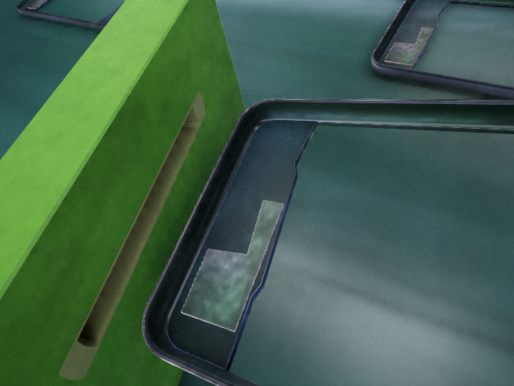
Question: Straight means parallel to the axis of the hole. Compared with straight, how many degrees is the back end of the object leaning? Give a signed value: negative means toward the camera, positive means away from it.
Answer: -9°
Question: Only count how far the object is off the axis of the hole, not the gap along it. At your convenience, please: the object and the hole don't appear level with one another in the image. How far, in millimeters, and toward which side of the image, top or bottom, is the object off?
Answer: Toward the top, 4 mm
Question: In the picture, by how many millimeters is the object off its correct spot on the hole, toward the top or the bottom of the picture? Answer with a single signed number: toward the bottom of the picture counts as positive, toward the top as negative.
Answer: -4 mm
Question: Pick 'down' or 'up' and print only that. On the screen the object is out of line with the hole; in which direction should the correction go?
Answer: down
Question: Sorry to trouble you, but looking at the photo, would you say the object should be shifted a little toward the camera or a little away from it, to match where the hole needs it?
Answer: away
